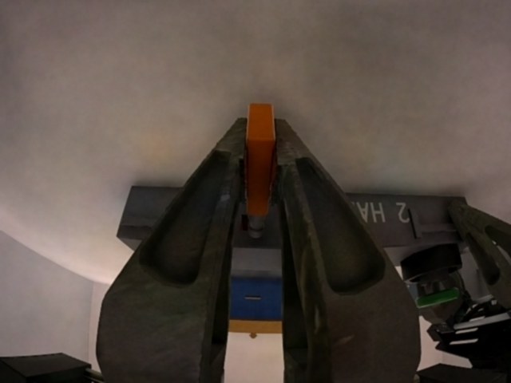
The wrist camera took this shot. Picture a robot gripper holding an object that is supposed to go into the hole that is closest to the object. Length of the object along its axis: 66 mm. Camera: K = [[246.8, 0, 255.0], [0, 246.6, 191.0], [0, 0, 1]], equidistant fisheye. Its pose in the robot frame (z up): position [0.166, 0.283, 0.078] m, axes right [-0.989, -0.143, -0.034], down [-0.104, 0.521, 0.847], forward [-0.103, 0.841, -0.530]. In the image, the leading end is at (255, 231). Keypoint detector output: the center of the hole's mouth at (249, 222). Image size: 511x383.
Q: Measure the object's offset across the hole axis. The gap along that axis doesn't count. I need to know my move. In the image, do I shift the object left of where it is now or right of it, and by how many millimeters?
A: Left of it, 3.3 mm
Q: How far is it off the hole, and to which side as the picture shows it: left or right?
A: 3.3 mm to the right
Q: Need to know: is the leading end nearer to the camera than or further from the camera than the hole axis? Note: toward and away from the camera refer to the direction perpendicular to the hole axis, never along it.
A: nearer
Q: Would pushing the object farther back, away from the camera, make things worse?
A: No
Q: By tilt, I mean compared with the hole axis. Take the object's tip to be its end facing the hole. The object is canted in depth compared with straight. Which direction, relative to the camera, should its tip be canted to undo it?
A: Away from the camera
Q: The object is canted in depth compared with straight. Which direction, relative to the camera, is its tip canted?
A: Toward the camera
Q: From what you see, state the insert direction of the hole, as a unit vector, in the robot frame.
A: [-0.14, 0.99, 0.01]
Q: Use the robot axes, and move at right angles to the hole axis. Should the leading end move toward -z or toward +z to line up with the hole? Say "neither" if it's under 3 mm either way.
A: -z
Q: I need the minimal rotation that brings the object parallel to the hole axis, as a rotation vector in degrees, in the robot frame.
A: [-7, -1, 1]
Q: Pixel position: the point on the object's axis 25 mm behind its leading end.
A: (257, 201)
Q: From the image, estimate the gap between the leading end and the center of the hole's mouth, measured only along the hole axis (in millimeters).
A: 4.8 mm
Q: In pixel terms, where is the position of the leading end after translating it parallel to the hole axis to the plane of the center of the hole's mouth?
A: (255, 235)
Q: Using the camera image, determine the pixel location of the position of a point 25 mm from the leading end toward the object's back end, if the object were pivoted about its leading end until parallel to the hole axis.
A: (256, 207)
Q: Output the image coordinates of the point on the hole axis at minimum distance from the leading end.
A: (249, 218)
